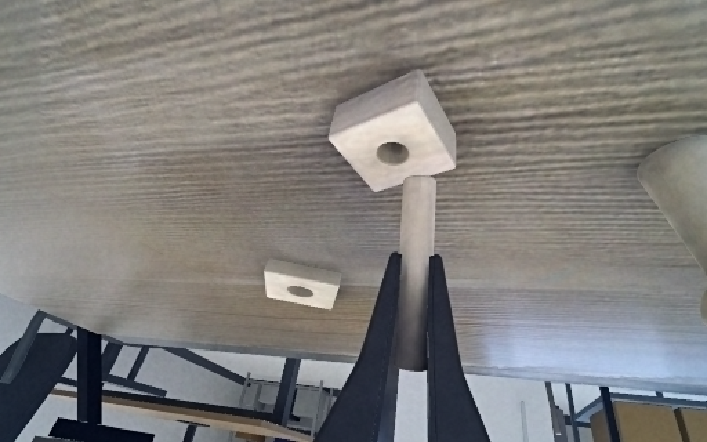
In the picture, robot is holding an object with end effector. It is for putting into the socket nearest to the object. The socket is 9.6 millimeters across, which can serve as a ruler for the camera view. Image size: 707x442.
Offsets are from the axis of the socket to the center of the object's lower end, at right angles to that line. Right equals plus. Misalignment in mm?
8 mm

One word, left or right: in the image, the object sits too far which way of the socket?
right

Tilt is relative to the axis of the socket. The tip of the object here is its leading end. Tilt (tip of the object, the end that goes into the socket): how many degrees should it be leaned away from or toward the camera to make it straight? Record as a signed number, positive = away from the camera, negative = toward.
25°

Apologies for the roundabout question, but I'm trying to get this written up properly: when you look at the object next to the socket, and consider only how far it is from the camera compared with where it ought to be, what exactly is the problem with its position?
It's too close to the camera

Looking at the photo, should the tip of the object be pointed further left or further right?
It should be pointed further right.

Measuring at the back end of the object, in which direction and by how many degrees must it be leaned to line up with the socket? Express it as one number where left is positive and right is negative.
+3°

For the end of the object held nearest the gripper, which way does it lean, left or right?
right
